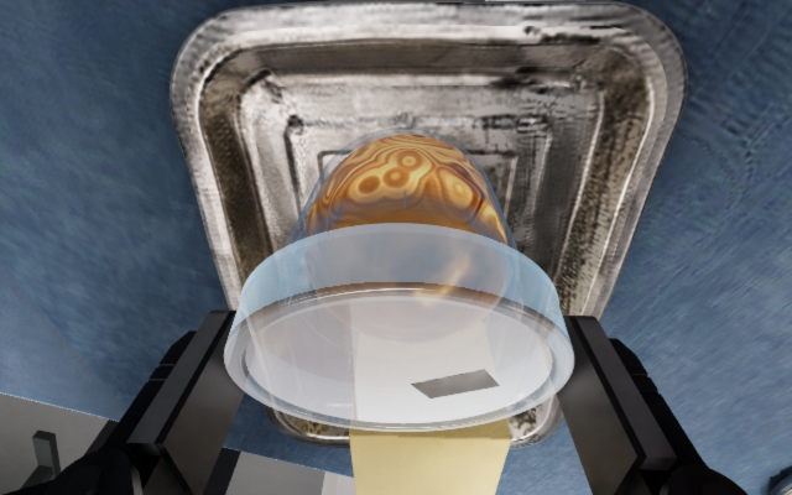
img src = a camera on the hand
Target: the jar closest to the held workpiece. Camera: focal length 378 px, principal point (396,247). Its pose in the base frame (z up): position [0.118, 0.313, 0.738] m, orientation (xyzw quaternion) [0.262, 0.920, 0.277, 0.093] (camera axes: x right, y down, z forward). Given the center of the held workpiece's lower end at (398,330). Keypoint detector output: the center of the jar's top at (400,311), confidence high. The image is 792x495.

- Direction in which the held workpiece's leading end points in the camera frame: [0.01, -0.75, 0.66]
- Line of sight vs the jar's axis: 44°
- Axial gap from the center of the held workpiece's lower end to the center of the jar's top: 17.2 mm
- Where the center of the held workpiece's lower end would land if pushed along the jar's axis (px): (399,289)
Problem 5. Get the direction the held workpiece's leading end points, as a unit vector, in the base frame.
[-0.13, -0.22, -0.97]
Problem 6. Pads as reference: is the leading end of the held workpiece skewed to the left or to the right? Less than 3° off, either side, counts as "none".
none
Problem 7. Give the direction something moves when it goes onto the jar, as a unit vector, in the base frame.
[0.00, 0.00, -1.00]
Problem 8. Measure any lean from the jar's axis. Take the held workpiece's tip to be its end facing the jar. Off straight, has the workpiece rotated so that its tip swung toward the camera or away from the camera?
Toward the camera
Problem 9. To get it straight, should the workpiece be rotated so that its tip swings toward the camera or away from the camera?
Away from the camera
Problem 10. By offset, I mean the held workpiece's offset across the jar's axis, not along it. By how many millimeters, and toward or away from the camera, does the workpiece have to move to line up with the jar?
9.1 mm away from the camera.
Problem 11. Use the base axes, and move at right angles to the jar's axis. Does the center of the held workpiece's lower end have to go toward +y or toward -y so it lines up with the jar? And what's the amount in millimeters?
+y, 7.9 mm
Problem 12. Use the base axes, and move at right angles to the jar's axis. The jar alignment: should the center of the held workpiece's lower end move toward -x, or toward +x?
+x
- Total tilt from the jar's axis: 15°
